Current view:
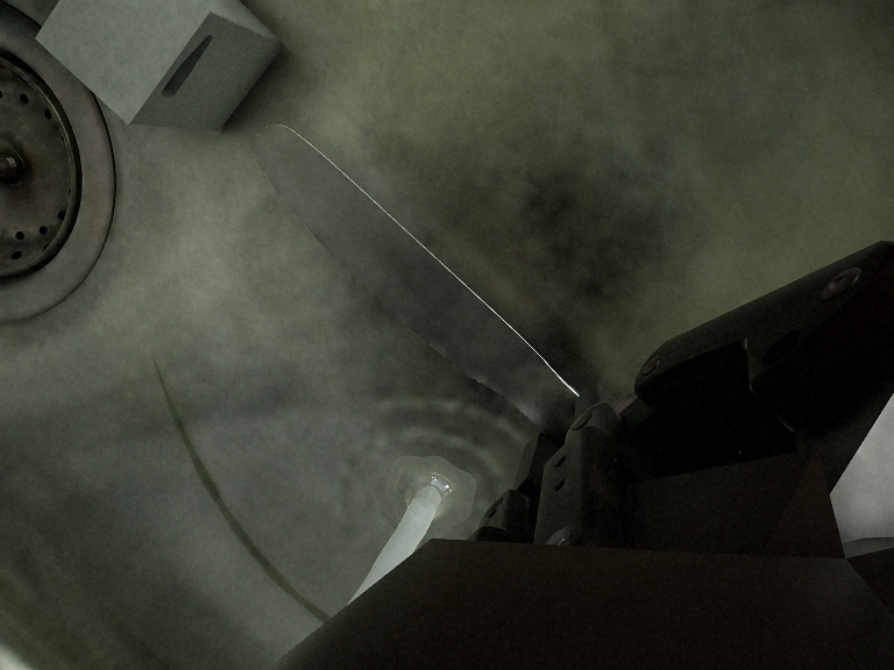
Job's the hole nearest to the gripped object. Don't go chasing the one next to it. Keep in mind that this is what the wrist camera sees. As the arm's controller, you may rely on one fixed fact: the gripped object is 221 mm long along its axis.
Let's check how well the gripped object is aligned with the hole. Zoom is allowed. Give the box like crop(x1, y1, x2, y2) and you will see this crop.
crop(30, 0, 400, 370)
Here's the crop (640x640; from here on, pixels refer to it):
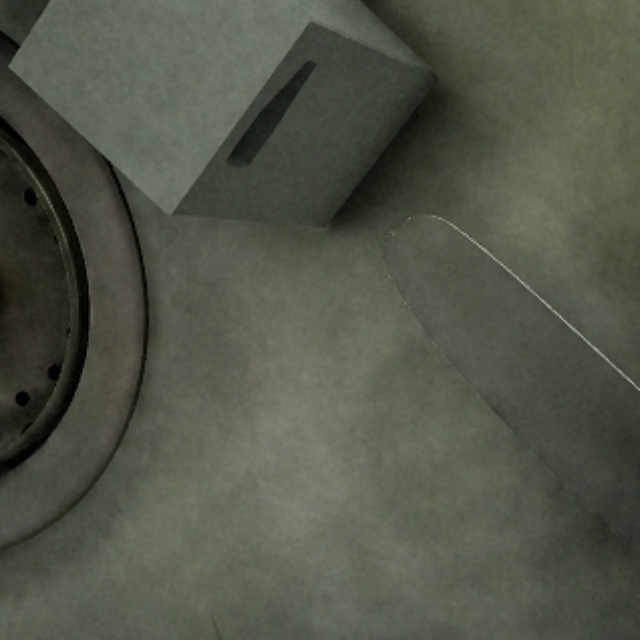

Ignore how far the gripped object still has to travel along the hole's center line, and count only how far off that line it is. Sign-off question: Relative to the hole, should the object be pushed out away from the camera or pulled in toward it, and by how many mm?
Out away from the camera, 2.3 mm

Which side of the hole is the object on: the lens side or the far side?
the lens side

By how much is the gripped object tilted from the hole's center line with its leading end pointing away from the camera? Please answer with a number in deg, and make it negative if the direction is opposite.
1
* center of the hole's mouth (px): (272, 114)
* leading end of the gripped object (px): (391, 229)
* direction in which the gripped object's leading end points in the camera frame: [-0.74, -0.67, -0.06]
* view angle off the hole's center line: 66°
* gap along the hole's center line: 24.4 mm
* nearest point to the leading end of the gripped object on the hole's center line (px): (396, 232)
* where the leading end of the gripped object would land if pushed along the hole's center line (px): (265, 110)
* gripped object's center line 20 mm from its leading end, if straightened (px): (492, 325)
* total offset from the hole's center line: 2.3 mm
